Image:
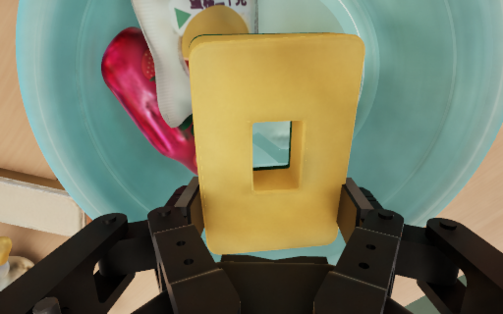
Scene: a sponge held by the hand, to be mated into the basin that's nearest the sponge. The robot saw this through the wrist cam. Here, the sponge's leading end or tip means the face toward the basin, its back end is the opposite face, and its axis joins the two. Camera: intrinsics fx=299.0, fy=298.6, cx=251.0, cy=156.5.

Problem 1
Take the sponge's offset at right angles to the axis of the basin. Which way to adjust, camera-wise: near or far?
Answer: Near.

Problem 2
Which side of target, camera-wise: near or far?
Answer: Far.

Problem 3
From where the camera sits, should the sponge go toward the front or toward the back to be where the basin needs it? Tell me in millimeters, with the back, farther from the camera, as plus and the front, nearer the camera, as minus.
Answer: -4 mm

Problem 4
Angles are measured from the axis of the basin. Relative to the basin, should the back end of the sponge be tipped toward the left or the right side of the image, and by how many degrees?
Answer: Toward the left side, 7 degrees

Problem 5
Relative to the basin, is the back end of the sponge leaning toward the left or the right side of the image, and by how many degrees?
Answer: Toward the right side, 7 degrees

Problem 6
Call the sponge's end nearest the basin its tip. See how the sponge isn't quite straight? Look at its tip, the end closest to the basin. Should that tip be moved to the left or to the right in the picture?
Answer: Right
